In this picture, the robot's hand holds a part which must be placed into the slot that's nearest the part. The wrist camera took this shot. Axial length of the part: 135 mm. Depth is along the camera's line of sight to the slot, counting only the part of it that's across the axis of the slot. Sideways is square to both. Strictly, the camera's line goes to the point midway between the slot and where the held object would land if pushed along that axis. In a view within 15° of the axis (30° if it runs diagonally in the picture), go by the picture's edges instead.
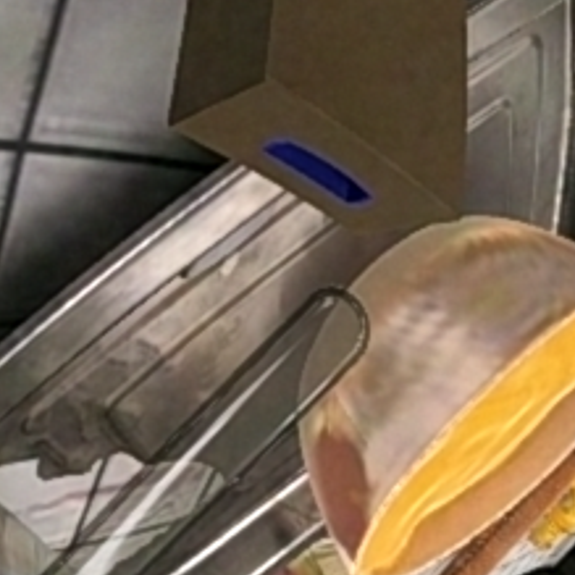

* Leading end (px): [361, 302]

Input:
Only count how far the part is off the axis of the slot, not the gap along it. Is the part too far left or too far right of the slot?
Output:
right
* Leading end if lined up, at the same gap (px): [308, 274]

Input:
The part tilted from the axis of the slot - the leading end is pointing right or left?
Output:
Right
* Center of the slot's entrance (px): [322, 173]

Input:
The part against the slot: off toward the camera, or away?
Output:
away

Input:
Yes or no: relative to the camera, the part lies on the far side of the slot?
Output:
Yes
